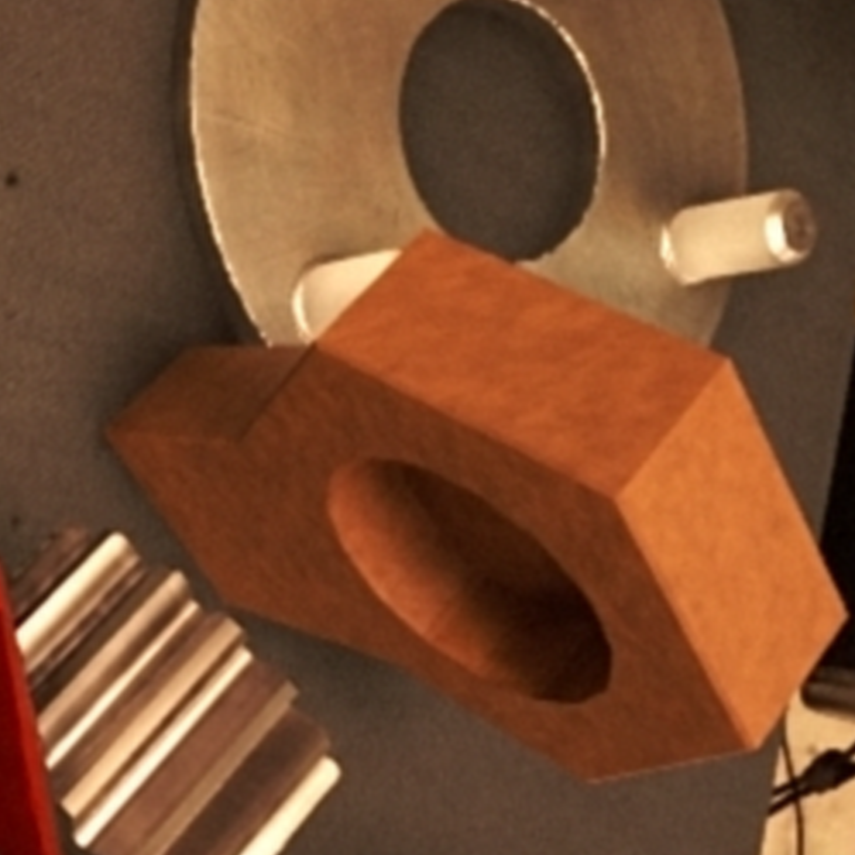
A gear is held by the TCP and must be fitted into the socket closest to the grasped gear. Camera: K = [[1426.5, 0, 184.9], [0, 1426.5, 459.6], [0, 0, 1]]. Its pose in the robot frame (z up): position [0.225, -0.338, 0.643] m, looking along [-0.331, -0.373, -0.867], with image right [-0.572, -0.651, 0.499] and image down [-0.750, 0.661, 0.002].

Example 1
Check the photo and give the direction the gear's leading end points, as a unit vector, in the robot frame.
[0.00, -1.00, 0.00]

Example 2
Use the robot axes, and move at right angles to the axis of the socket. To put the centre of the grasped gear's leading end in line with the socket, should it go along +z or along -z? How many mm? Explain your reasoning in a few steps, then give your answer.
Move right ≈ 18.6 mm, along [-0.86, 0.00, 0.50]
Move farther from the camera ≈ 11.4 mm, along [-0.50, 0.00, -0.86]
z: 18.6 × 0.5 + 11.4 × -0.86 = -0.5 mm
Answer: 0.5 mm -z

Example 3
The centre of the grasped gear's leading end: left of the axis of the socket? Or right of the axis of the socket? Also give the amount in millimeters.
18.6 mm left

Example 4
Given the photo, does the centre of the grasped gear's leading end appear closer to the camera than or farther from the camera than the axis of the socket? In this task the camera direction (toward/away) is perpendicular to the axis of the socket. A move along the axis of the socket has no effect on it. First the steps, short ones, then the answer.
Leading end at (191, 656), socket at (462, 584)
Gap along the axis ≈ 34.5 mm
Pushed straight in, it lands at (374, 455)
Its miss has a component of 40.8 px closer to the camera
Scale that way ≈ 3.57 px/mm
Offset = 40.8 / 3.57 = 11.4 mm
Answer: Closer

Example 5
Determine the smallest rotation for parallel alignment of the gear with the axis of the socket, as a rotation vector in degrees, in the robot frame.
[0, 0, 0]

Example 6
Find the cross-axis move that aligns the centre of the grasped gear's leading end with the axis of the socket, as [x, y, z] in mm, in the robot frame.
[-21.8, 0.0, -0.5]

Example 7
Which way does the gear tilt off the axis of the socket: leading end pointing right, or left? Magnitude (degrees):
0°
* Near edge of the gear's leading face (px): (222, 604)
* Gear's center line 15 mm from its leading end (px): (102, 754)
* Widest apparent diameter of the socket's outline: 343 px
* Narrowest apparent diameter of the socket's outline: 147 px
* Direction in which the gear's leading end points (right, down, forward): [0.65, -0.66, 0.37]
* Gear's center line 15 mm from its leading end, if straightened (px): (102, 754)
